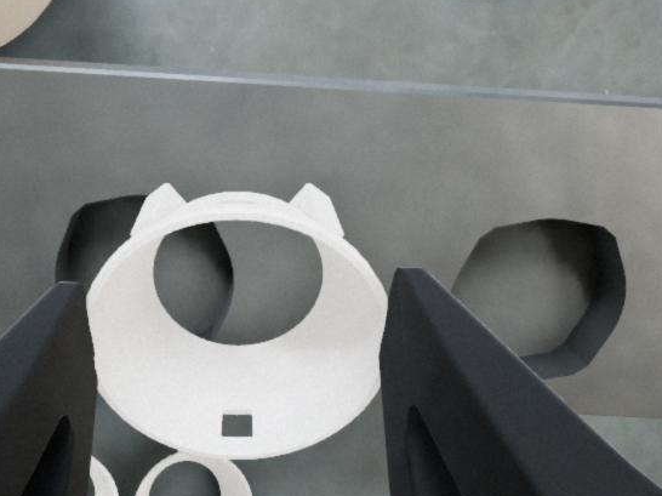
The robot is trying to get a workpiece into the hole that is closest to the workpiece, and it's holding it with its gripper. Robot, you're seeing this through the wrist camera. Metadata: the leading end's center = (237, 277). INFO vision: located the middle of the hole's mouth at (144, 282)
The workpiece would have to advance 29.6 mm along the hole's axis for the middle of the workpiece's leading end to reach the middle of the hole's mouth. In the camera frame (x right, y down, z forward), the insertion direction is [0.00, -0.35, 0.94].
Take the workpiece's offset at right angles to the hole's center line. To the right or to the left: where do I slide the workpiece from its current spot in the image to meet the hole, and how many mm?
To the left, 15.3 mm

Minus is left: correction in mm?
-15.3 mm

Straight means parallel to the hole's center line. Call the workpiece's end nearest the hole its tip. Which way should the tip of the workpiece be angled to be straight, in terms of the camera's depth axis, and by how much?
Away from the camera, 11.3°

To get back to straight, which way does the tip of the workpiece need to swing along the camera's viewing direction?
Away from the camera

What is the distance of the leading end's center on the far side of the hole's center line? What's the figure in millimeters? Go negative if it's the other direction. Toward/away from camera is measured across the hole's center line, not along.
-15.2
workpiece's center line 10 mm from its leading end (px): (237, 316)
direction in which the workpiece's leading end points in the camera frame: [0.02, -0.52, 0.85]
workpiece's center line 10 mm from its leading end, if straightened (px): (238, 303)
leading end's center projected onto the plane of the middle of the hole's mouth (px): (235, 224)
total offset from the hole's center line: 21.5 mm
